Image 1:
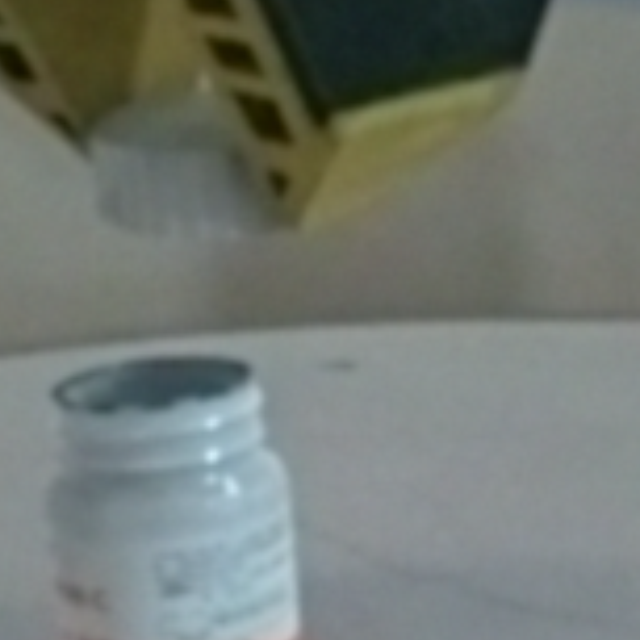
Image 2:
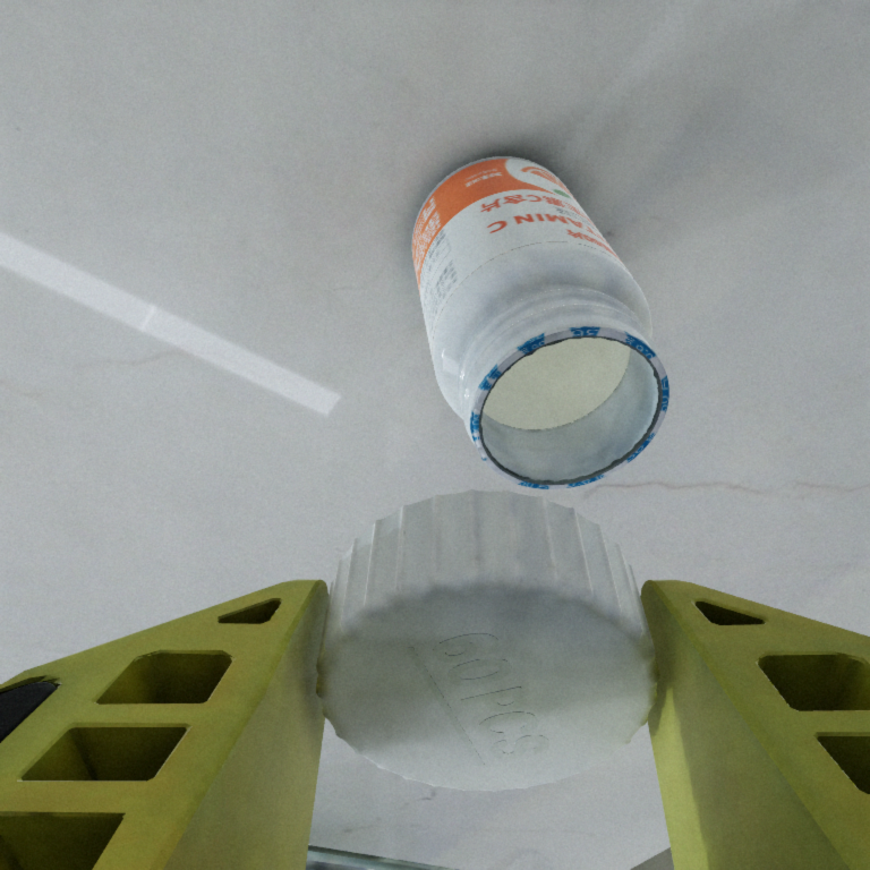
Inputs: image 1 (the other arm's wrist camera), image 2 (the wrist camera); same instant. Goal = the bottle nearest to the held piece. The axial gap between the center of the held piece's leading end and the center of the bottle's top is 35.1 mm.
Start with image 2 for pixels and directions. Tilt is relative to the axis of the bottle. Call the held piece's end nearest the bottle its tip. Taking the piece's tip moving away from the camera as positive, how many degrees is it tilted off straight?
7°
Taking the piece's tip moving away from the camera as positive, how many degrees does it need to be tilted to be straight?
-7°
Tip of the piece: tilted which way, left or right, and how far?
6° to the right
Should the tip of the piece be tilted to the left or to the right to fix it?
The tip should be tilted to the left.
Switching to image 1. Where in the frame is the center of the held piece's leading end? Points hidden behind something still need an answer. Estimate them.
(231, 199)
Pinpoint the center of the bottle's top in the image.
(152, 379)
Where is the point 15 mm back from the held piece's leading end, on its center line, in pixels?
(225, 117)
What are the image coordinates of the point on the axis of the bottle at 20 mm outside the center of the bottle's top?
(141, 275)
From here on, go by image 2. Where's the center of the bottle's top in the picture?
(571, 416)
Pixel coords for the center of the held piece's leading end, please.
(481, 606)
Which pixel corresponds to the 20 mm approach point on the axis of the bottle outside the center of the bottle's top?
(604, 495)
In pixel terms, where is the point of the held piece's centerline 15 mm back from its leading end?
(486, 700)
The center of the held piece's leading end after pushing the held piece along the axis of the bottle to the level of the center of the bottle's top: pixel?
(449, 445)
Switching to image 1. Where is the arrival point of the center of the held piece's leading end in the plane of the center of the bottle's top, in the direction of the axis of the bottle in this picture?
(247, 392)
